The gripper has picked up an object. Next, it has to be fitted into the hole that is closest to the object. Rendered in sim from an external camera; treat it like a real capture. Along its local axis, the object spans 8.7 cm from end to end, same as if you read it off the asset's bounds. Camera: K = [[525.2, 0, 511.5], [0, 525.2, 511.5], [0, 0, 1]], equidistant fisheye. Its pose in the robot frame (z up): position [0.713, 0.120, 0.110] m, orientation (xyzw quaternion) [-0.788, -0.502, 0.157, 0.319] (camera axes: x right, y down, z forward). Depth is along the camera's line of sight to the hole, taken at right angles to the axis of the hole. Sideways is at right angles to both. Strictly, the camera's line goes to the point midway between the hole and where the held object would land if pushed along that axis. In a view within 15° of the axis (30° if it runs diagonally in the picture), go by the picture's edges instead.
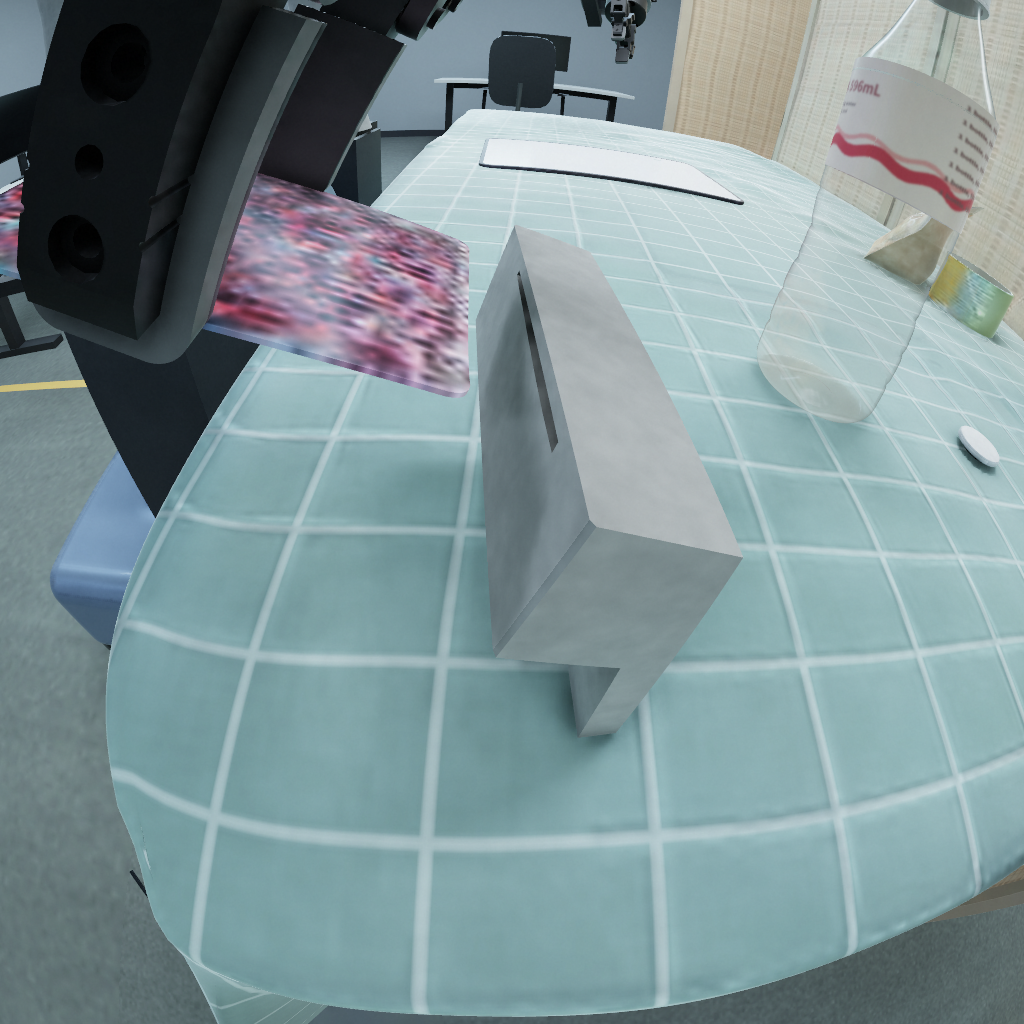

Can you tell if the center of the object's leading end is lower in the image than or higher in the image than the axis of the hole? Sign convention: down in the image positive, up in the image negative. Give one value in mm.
-3
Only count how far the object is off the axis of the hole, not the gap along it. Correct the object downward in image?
Yes
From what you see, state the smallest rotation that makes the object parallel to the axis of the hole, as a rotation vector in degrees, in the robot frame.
[5, -2, 0]
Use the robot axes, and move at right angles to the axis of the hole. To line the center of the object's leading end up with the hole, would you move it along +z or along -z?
-z
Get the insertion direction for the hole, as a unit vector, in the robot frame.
[0.37, 0.88, -0.30]
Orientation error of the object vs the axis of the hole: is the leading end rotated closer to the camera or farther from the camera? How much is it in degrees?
2.0 degrees farther
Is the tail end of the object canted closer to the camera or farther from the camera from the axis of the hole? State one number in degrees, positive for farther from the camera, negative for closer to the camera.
-2.0
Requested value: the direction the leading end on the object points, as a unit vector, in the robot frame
[0.36, 0.85, -0.39]
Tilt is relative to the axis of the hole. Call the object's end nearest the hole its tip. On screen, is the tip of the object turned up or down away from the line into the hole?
down
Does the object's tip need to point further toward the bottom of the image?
No
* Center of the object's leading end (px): (468, 302)
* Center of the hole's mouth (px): (531, 338)
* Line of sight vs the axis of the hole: 74.3 degrees
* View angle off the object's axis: 80.0 degrees
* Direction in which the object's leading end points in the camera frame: [0.89, 0.26, 0.38]
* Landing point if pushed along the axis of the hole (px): (537, 323)
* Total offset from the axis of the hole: 3 mm
